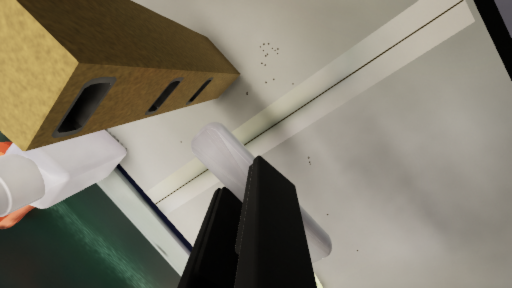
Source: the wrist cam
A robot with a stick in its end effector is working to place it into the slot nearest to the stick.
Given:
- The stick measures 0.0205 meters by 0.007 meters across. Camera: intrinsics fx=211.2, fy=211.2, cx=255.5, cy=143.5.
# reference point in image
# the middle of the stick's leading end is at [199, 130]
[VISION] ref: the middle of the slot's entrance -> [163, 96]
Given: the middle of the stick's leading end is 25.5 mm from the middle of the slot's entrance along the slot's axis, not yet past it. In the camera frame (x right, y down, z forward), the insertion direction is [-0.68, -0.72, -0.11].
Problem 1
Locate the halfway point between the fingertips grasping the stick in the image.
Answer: [253, 189]

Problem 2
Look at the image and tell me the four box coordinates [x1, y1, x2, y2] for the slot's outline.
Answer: [148, 80, 179, 111]

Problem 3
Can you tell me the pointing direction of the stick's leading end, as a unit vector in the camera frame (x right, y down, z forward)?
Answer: [-0.68, -0.72, -0.12]

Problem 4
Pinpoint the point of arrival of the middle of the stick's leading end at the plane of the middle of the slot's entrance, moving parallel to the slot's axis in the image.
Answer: [158, 89]

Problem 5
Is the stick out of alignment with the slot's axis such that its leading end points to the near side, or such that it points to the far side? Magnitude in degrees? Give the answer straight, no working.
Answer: Near side, 1°

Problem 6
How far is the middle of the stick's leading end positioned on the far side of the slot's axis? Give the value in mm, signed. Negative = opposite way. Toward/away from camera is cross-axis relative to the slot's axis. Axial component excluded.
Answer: -11.8

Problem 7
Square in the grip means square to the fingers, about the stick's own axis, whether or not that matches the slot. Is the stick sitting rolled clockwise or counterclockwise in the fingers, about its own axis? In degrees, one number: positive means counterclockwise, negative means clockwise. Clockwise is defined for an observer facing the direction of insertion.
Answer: -1

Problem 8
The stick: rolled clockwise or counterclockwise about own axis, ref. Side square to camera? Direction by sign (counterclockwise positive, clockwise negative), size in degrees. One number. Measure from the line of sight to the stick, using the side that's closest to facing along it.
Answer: 32
